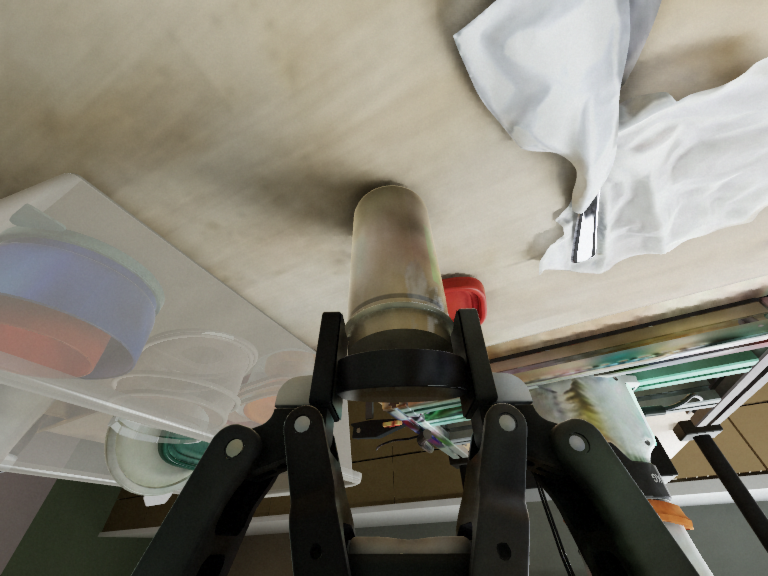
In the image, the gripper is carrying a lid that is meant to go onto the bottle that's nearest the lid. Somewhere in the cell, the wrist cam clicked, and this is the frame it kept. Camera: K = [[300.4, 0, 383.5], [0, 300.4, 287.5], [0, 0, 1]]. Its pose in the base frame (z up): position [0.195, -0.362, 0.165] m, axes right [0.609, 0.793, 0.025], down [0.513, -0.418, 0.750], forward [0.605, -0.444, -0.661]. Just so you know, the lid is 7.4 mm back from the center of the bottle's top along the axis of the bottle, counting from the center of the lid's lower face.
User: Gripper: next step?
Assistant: Tilt the lid's tail end 15 degrees towards the camera, pivoting on its leading end. Move the lid 8 mm away from the camera. Then slide it straight on.
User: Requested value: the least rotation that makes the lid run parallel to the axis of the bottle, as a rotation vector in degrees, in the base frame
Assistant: [-10, -12, 0]
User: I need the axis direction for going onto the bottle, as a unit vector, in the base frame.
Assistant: [0.00, 0.00, -1.00]
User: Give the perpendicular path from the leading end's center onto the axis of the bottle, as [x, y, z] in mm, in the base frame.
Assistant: [6.9, -4.2, 0.0]
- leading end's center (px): [399, 365]
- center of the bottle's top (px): [400, 357]
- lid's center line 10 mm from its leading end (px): [400, 391]
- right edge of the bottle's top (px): [453, 354]
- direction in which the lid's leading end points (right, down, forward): [-0.01, -0.90, 0.44]
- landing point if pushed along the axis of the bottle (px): [398, 348]
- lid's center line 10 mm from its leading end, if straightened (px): [401, 389]
